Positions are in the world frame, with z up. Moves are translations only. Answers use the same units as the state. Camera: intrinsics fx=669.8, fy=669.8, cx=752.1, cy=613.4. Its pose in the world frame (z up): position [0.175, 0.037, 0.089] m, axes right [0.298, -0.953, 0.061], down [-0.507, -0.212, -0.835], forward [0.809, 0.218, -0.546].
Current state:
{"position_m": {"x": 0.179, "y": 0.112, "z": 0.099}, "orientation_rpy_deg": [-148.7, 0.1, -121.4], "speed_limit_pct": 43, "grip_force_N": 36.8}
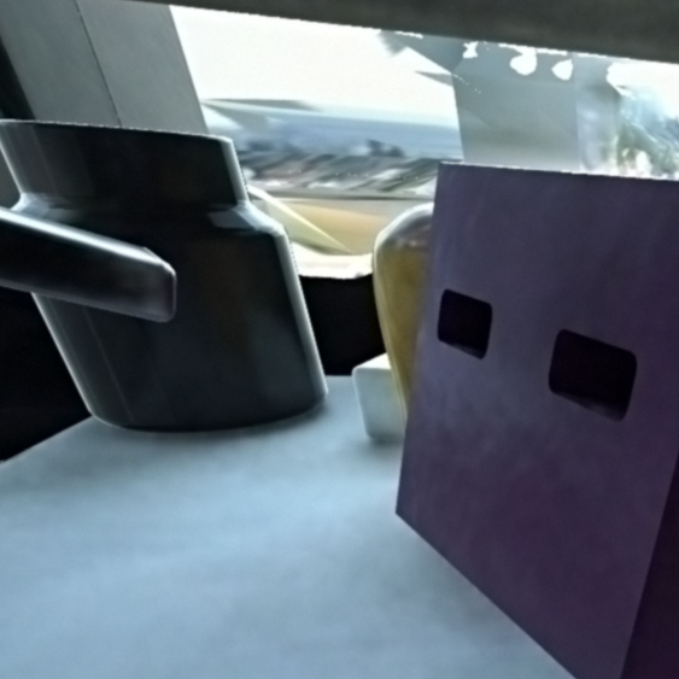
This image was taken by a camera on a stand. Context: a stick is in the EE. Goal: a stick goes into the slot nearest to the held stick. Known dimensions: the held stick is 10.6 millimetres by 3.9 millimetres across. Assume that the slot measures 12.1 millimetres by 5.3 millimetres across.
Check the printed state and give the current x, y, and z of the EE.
{"x": 0.179, "y": 0.112, "z": 0.099}
